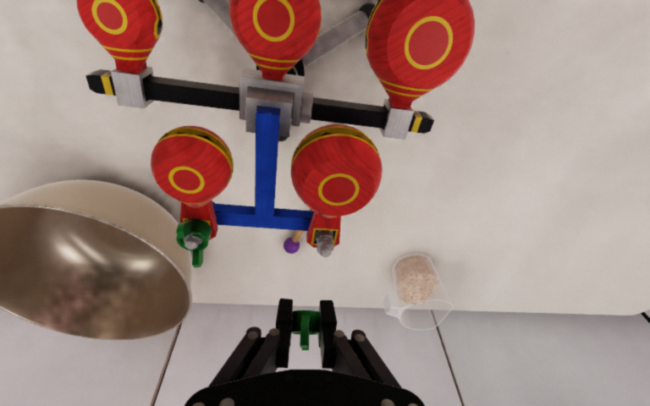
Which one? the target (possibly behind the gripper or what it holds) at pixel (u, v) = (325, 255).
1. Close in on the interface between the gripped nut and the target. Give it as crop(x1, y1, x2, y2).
crop(220, 220, 390, 390)
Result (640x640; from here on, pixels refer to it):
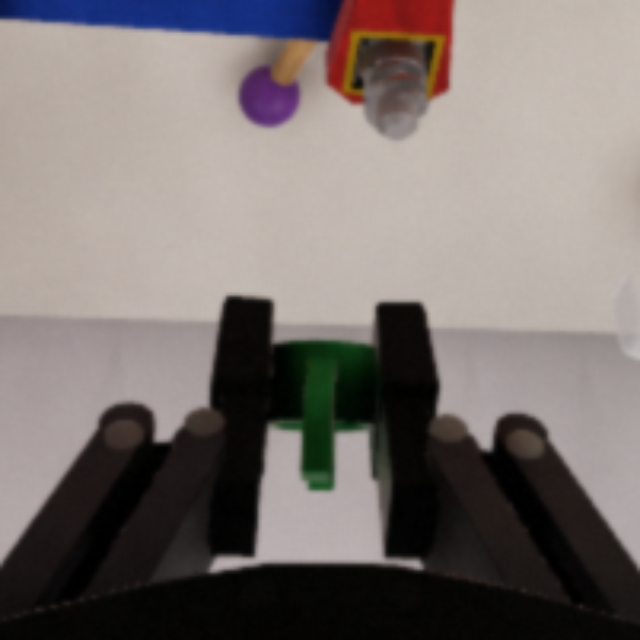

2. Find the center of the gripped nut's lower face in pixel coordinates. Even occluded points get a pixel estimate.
[323, 348]

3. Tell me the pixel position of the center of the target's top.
[397, 132]

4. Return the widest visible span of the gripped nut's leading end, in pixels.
120 px

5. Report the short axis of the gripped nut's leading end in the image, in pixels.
18 px

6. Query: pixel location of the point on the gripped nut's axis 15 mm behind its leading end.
[319, 456]

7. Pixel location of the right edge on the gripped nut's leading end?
[383, 349]

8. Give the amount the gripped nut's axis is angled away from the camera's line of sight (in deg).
81.8°

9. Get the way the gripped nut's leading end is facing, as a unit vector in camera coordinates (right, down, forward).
[0.01, -0.89, 0.46]

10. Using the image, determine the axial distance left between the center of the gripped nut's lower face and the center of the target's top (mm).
31.5 mm

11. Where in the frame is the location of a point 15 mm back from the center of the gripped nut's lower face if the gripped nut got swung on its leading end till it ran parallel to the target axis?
[321, 443]

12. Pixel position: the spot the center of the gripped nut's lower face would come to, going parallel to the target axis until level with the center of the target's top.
[327, 182]

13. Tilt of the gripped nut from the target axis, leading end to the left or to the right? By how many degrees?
Right, 1.8°

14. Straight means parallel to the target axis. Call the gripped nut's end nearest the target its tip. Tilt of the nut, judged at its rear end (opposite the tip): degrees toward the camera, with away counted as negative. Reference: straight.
-23.8°

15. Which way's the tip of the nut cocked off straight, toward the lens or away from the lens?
Toward

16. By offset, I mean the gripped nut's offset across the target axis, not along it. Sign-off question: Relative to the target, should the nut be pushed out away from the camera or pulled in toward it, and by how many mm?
In toward the camera, 12.5 mm

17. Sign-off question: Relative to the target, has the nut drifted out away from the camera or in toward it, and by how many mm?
Out away from the camera, 12.5 mm

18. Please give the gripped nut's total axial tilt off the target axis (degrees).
23.9°

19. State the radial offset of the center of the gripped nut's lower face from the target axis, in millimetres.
17.2 mm
